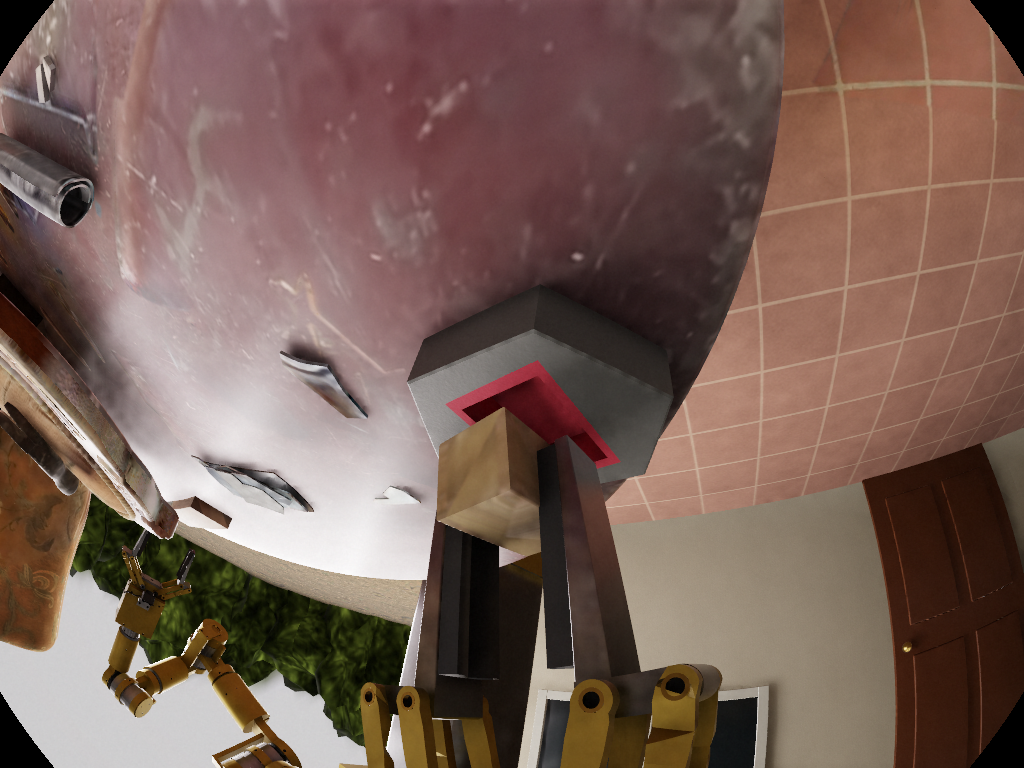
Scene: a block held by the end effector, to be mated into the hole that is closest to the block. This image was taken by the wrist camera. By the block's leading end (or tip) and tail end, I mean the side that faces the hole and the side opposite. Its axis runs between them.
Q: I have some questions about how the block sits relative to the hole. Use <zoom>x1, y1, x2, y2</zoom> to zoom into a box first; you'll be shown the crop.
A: <zoom>340, 240, 700, 600</zoom>
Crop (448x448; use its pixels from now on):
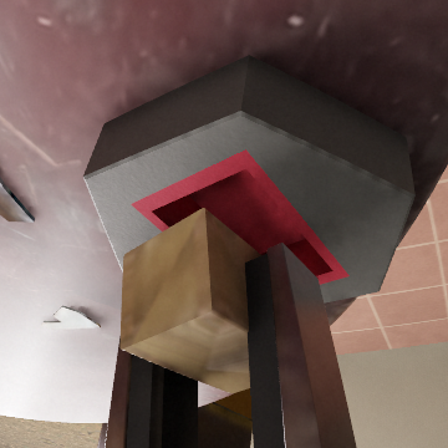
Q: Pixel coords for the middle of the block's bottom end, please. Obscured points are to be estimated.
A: (216, 270)
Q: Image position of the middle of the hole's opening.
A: (246, 243)
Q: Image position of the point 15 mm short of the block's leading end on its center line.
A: (219, 316)
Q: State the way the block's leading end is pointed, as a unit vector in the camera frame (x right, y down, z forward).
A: [-0.06, -0.75, 0.66]
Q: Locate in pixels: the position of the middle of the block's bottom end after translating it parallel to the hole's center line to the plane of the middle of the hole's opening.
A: (221, 233)
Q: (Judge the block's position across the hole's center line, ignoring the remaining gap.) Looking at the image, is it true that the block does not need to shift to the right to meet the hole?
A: No
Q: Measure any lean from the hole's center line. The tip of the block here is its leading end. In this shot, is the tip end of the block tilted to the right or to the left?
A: It's tilted to the left.
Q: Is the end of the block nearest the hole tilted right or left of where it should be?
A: left
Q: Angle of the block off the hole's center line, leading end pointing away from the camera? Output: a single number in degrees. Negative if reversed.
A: 1.4
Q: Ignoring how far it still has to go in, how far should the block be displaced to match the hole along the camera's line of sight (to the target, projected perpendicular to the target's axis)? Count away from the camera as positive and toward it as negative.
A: +3 mm
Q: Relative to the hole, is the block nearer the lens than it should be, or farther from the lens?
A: Nearer
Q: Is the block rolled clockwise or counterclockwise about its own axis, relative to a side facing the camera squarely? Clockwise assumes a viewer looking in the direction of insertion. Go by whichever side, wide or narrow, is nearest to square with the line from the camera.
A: Counterclockwise
